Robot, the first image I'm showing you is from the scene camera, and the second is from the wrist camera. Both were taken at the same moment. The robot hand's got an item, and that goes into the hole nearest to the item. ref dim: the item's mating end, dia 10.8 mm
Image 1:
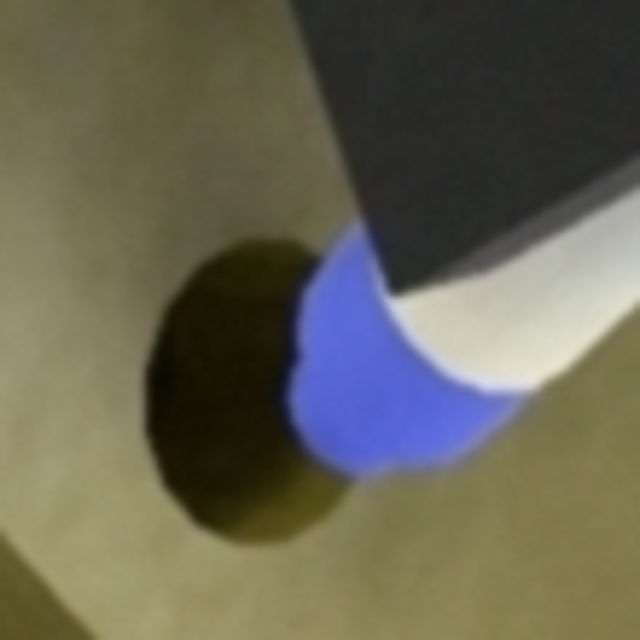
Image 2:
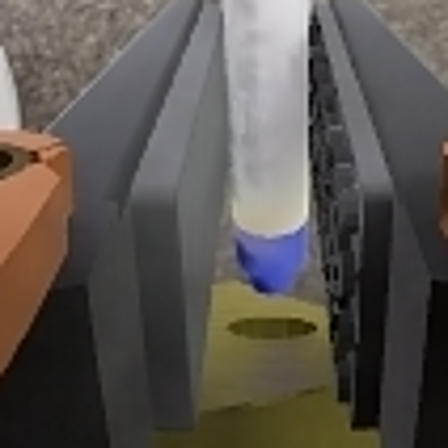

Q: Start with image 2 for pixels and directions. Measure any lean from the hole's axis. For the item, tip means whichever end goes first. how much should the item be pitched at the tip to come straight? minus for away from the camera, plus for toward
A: +30°

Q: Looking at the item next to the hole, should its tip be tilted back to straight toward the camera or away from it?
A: Its tip should be tilted back toward the camera.
